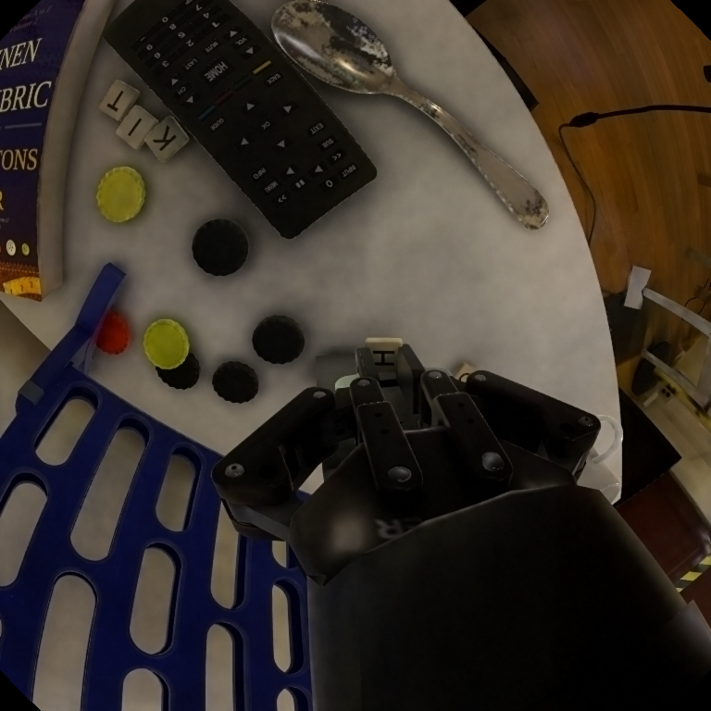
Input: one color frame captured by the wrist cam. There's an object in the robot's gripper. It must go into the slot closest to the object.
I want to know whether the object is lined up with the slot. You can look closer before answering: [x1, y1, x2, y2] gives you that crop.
[320, 330, 420, 430]
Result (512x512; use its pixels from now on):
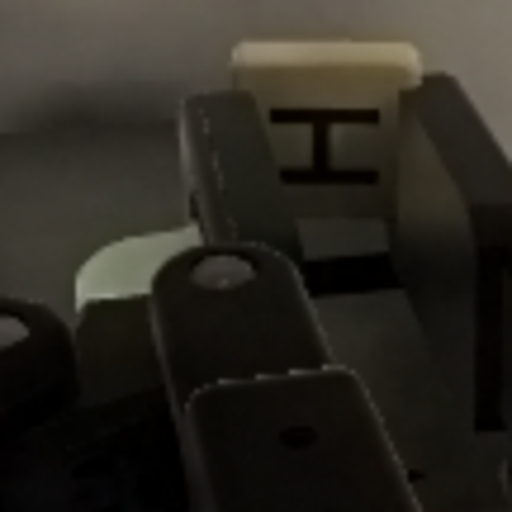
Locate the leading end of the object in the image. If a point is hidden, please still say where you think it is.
[323, 211]
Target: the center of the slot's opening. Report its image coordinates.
[326, 276]
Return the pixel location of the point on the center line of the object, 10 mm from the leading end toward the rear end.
[324, 130]
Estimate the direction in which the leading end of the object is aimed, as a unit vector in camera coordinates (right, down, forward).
[0.03, 0.87, 0.49]
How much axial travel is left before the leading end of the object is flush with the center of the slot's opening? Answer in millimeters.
10.1 mm
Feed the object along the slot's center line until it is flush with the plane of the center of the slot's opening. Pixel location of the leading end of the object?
[320, 286]
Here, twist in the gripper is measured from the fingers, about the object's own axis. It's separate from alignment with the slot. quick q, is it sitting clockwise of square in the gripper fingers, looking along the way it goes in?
yes
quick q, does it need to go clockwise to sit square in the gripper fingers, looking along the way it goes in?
no
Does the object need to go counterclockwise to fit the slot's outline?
Yes
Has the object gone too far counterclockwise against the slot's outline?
No
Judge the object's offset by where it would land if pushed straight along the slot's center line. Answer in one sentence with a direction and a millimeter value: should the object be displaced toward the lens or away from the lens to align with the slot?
It should be displaced 1.7 mm away from the lens.
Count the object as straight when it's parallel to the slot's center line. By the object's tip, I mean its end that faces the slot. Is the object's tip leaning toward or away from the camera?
It's leaning toward the camera.
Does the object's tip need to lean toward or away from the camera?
It needs to lean away from the camera.
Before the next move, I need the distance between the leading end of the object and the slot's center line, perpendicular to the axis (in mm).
1.8
